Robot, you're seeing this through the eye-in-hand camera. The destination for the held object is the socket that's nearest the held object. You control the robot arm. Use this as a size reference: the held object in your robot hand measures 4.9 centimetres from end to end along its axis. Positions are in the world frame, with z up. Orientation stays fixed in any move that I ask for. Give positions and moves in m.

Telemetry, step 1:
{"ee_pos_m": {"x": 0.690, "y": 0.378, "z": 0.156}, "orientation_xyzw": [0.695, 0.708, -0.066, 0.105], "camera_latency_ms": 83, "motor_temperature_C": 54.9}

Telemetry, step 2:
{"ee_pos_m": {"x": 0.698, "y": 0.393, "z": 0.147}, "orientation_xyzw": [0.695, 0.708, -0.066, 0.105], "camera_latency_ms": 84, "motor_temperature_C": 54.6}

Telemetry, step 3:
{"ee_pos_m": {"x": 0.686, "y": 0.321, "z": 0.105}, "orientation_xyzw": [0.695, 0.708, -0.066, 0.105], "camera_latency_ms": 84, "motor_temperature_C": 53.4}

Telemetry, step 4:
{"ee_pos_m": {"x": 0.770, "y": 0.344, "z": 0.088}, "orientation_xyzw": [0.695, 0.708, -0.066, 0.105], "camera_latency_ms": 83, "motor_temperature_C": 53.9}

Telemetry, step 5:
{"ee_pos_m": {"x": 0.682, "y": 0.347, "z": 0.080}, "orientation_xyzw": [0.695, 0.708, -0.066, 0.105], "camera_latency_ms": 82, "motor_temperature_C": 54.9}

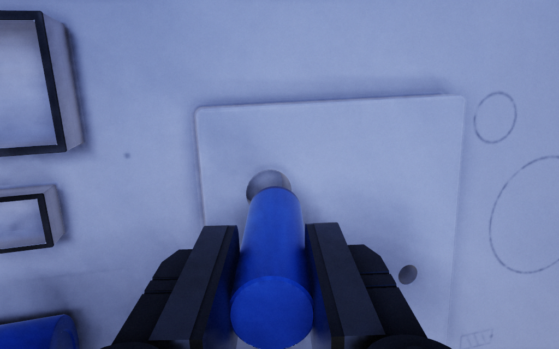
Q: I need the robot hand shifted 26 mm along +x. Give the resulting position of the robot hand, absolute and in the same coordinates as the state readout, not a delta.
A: {"x": 0.708, "y": 0.347, "z": 0.080}
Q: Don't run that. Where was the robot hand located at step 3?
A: {"x": 0.686, "y": 0.321, "z": 0.105}
